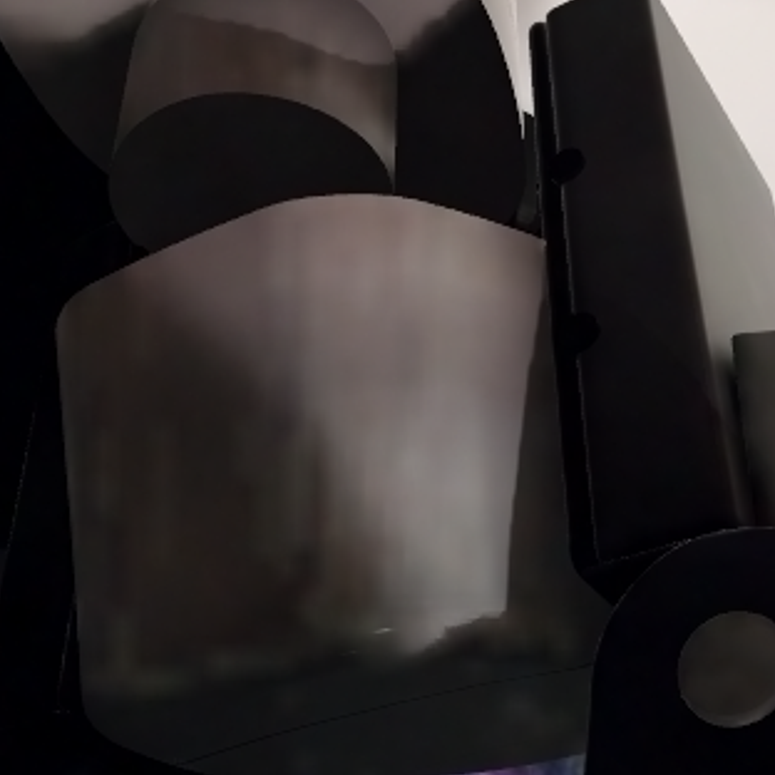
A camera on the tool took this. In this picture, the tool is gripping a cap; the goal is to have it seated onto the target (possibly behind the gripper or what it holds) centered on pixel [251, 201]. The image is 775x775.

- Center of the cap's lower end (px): x=401, y=377
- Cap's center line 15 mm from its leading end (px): x=440, y=618
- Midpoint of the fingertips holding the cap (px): x=411, y=209
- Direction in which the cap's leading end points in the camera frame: [-0.14, -0.91, 0.38]
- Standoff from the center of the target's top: 10.8 mm
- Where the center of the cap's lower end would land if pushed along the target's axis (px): x=402, y=242
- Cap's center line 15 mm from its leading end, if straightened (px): x=399, y=600

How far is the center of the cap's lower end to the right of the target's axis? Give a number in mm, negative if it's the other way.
9.8

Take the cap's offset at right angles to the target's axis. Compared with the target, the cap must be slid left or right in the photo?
Left

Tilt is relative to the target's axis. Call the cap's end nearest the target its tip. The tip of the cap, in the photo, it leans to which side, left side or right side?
left

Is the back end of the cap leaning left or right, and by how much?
Right, 9.9°

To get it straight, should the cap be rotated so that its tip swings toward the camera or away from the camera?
Away from the camera

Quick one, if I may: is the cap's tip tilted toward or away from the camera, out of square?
Toward

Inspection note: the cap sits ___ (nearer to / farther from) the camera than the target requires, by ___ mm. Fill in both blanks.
Farther from, 3.1 mm

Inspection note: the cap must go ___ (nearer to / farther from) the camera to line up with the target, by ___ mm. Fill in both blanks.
Nearer to, 3.1 mm
